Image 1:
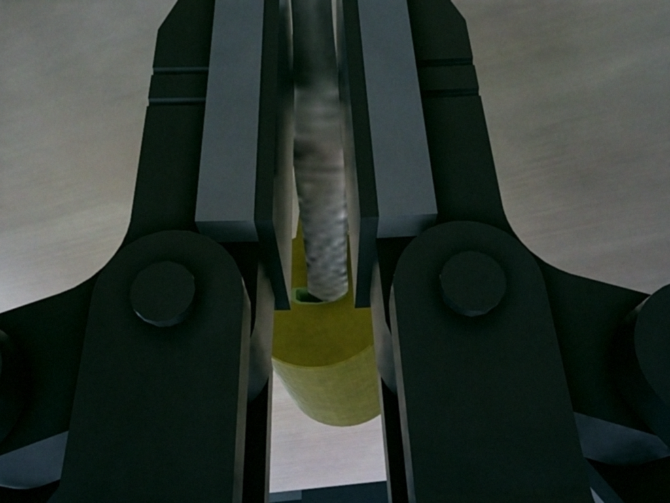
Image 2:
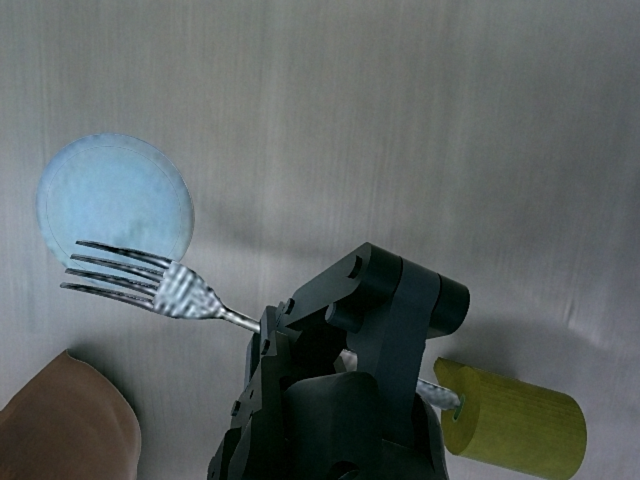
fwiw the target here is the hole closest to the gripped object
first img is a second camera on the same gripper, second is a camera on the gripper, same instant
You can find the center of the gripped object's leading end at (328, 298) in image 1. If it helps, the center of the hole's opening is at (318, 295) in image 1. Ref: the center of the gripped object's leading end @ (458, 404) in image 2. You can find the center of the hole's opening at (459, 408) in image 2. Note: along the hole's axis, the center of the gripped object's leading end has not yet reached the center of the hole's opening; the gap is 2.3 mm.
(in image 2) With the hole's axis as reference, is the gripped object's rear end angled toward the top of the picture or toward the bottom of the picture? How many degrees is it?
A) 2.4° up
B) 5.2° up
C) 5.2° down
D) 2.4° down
B
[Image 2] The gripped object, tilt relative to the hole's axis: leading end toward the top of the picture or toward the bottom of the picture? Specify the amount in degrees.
down, 5.2°
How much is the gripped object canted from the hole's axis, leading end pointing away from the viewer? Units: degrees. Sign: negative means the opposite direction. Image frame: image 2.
7.4
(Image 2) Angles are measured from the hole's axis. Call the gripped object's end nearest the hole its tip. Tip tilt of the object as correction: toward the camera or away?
As correction, the tip should be tilted 7.4° toward the camera.
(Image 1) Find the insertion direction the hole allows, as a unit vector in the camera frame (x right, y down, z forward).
[0.15, 0.52, 0.84]
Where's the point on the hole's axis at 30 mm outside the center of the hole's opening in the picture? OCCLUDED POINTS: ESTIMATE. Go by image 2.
(397, 391)
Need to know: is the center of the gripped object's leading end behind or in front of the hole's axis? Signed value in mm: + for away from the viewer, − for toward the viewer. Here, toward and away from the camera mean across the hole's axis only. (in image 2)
-3.5
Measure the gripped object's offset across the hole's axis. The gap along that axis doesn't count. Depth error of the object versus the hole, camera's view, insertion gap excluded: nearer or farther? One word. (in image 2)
nearer
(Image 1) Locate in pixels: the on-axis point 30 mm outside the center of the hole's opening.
(293, 230)
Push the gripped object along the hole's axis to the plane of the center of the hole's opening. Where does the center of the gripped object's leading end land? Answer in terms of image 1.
(329, 302)
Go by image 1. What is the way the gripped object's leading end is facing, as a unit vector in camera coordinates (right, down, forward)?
[0.01, 0.47, 0.89]
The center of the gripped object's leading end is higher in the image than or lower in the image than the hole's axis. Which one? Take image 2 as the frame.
higher
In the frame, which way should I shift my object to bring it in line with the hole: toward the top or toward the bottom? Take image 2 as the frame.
bottom
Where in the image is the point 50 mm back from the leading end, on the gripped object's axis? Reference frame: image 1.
(322, 186)
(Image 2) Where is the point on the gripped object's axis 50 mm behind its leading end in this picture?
(359, 366)
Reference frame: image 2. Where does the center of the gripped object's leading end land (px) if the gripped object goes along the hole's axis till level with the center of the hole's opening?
(463, 406)
